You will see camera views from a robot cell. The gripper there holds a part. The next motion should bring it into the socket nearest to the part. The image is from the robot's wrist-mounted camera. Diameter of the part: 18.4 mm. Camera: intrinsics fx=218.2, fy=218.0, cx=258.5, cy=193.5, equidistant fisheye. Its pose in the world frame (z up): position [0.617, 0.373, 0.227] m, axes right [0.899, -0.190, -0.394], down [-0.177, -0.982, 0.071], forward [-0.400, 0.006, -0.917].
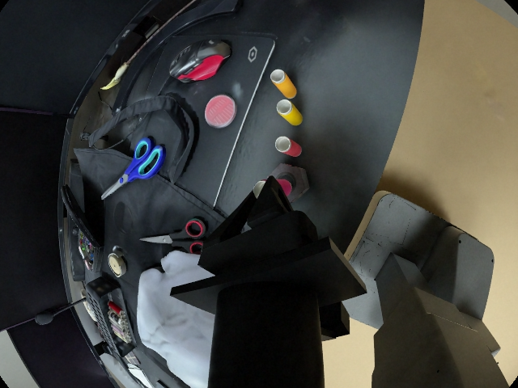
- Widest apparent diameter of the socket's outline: 18 px
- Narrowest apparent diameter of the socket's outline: 17 px

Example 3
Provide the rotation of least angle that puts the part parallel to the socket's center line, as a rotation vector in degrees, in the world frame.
[0, 2, 0]

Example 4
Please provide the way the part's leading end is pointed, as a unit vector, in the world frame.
[0.03, -0.01, -1.00]
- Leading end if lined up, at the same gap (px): [279, 183]

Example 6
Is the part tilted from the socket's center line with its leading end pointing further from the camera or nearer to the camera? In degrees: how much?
Unclear from this view: probably between 21° nearer and 32° further. A closer look or another angle would help.
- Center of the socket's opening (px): [285, 182]
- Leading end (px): [284, 187]
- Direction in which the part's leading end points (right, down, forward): [0.42, -0.07, 0.90]

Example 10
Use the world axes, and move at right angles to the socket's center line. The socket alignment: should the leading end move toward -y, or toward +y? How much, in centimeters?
+y, 0.57 cm
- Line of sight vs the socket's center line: 16°

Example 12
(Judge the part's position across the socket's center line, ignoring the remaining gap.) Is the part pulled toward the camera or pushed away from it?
pulled

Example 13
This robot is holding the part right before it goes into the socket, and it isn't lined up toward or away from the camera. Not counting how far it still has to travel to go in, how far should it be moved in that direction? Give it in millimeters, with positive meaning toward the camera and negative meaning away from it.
-5.3 mm
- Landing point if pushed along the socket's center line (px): [290, 186]
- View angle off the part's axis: 18°

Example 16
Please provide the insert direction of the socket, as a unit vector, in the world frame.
[0.00, 0.00, -1.00]

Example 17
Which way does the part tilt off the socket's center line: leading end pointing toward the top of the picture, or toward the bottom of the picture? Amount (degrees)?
Hard to tell from this view: somewhere between 27° up and 25° down. A closer look or another angle would help.

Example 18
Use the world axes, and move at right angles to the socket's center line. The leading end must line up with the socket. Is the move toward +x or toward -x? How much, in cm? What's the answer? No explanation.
-x, 0.48 cm
